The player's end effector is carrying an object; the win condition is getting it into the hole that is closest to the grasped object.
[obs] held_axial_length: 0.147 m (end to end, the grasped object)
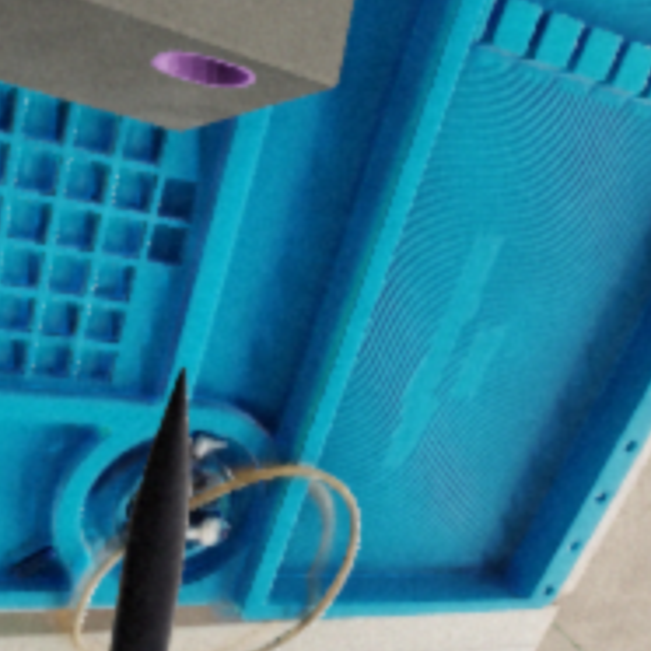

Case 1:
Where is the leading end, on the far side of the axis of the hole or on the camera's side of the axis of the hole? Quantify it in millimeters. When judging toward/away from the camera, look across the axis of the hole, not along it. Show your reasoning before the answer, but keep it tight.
Leading end at x=183, y=367, hole at x=203, y=70
Gap along the axis ≈ 28.1 mm
Pushed straight in, it lands at x=233, y=70
Its miss has a component of 5.9 px towards the camera
Scale that way ≈ 3.37 px/mm
Offset = 5.9 / 3.37 = 1.8 mm
So: camera's side, 1.8 mm

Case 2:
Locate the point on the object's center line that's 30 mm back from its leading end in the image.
x=140, y=639

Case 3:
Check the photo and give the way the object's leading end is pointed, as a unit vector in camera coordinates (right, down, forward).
[0.15, -0.97, -0.21]

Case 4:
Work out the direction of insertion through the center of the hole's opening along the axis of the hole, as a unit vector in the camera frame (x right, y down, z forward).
[0.16, -0.98, -0.14]

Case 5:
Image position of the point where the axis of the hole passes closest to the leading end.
x=156, y=361

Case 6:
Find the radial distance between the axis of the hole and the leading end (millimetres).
3.3 mm

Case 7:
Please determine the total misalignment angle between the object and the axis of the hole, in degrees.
4°
